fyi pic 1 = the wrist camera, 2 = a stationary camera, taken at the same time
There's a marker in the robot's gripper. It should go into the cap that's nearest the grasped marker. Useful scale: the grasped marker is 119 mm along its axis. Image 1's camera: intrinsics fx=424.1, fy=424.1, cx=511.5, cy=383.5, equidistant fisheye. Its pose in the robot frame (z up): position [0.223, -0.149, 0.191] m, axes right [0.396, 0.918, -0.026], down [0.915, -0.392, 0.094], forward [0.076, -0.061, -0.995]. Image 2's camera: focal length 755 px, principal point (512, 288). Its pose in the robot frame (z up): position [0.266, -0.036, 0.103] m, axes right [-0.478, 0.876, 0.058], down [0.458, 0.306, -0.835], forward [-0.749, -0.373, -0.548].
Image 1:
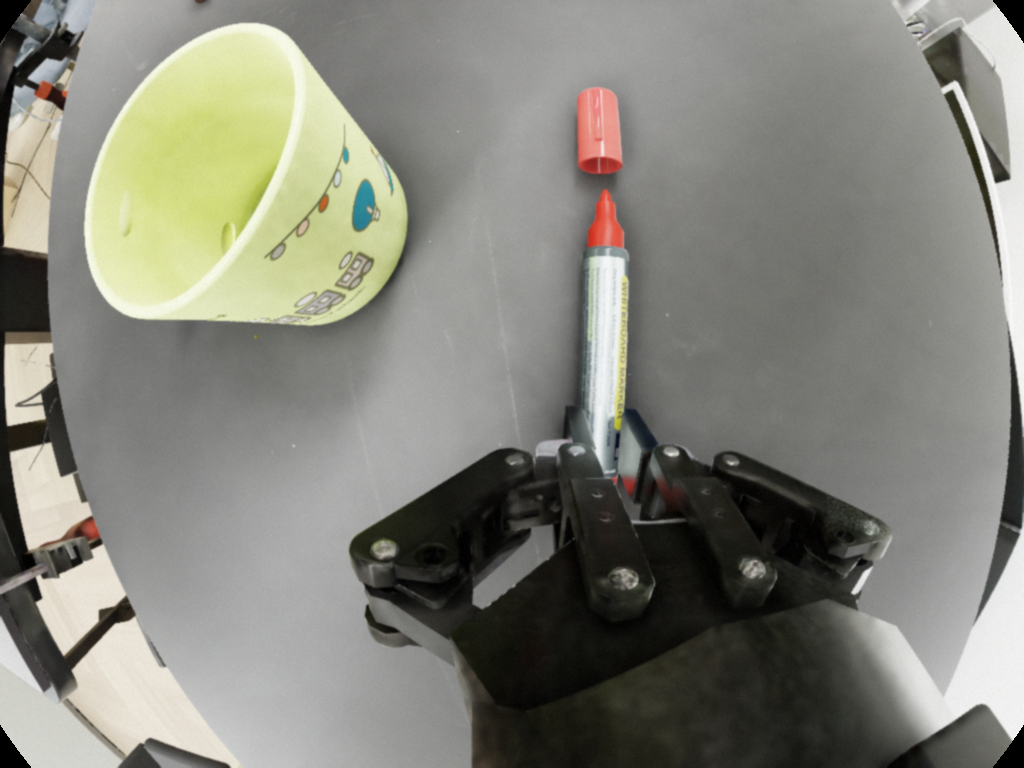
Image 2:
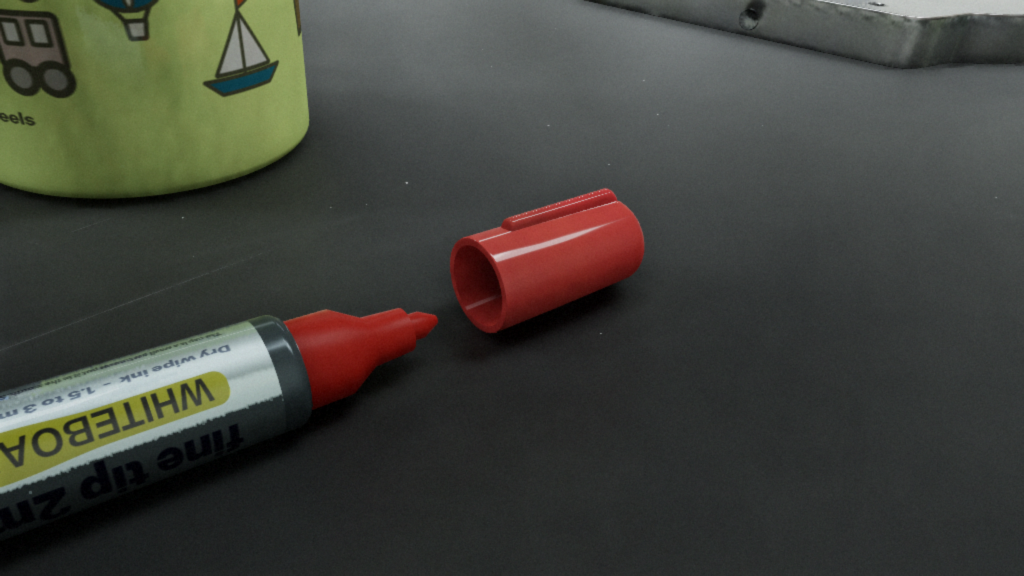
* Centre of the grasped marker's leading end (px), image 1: (605, 189)
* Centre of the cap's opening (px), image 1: (600, 165)
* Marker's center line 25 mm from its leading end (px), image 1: (605, 247)
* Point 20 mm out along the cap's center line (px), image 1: (601, 211)
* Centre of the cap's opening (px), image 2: (476, 286)
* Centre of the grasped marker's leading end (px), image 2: (436, 318)
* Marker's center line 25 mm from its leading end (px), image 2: (297, 365)
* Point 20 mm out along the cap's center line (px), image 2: (376, 321)
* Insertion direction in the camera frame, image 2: [0.80, -0.29, 0.53]
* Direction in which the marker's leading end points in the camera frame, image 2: [0.80, -0.27, 0.53]
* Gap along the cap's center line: 9.7 mm
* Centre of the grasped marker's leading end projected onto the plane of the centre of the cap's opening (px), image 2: (483, 301)
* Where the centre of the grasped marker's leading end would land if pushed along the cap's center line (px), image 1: (604, 168)

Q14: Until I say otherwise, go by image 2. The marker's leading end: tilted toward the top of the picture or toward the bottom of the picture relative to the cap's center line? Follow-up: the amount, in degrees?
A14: Down, 1°

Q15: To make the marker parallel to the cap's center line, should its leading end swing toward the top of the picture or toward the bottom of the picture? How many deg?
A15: Up, 1°

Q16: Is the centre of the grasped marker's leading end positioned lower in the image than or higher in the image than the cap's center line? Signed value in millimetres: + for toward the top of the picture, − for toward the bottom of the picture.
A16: -3.1

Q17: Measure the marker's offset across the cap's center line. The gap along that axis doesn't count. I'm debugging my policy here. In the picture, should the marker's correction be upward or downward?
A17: Upward

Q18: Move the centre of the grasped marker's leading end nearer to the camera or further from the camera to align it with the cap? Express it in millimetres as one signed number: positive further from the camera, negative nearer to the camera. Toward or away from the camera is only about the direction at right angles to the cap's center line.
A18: 0.3

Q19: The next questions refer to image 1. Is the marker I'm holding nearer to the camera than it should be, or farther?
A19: It's farther than it should be.

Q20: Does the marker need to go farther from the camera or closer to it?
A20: Closer to the camera, by 2.5 mm.
